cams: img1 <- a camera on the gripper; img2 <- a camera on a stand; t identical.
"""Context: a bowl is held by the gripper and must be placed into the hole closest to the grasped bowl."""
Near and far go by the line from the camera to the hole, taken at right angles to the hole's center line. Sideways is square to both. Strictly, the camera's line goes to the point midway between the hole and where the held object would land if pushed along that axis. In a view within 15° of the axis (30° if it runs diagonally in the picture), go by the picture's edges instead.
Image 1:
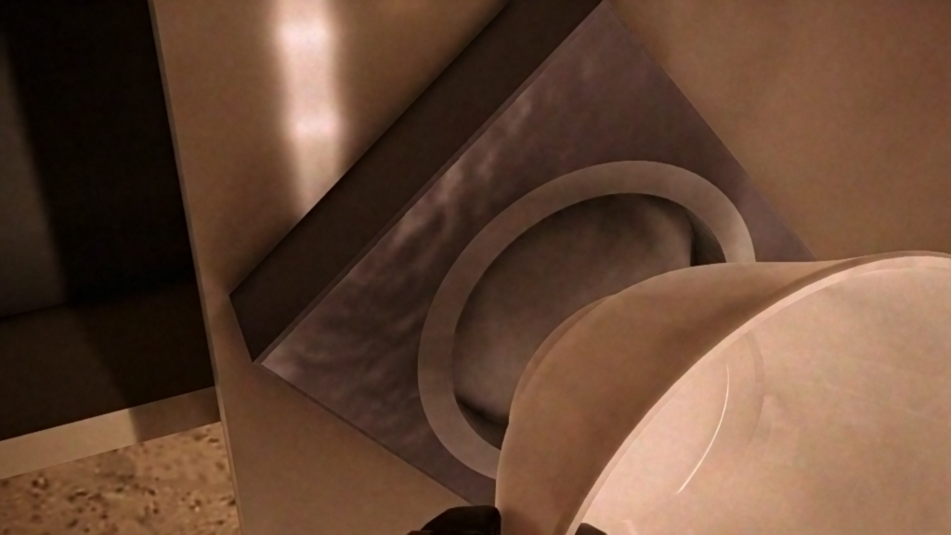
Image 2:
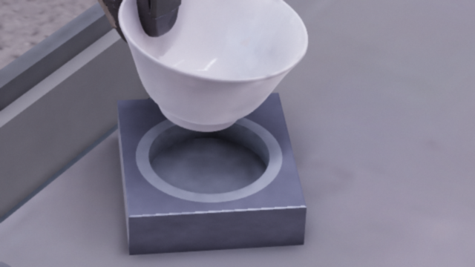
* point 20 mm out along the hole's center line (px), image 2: [209, 132]
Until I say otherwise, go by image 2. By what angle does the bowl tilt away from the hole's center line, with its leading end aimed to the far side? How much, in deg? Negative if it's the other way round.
0
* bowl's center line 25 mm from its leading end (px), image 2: [204, 77]
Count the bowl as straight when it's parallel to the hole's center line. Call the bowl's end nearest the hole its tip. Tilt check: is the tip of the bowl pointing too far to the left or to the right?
left
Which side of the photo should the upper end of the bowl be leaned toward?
The left.
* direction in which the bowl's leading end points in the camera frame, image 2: [-0.16, 0.79, 0.59]
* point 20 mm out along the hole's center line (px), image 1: [631, 375]
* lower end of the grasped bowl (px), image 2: [198, 106]
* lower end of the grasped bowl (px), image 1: [610, 398]
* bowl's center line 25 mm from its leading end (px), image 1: [674, 452]
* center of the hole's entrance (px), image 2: [209, 155]
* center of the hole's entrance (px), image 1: [595, 335]
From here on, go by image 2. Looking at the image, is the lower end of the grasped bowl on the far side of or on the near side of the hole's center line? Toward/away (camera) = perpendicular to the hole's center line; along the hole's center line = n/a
far side
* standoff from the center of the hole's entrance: 3.3 cm
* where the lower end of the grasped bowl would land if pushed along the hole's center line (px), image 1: [552, 328]
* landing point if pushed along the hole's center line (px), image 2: [198, 144]
